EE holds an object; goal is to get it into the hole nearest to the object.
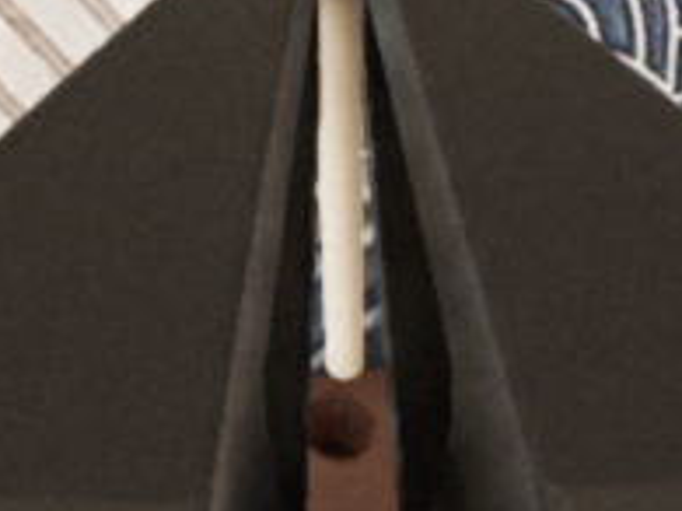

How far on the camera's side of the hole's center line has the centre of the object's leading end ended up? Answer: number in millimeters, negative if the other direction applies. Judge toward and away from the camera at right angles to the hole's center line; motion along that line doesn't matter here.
-7.0
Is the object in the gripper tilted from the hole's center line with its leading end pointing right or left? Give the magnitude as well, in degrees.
right, 9 degrees
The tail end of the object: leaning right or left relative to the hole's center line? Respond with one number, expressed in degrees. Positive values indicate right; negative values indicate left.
-9
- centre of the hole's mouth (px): x=338, y=426
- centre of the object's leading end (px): x=344, y=366
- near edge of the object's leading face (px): x=341, y=381
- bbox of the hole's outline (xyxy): [300, 394, 376, 459]
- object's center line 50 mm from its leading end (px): x=339, y=84
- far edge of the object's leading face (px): x=348, y=352
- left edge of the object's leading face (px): x=326, y=363
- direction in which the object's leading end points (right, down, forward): [-0.01, 0.78, 0.62]
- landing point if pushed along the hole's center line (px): x=340, y=385
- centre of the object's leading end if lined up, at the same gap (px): x=342, y=408
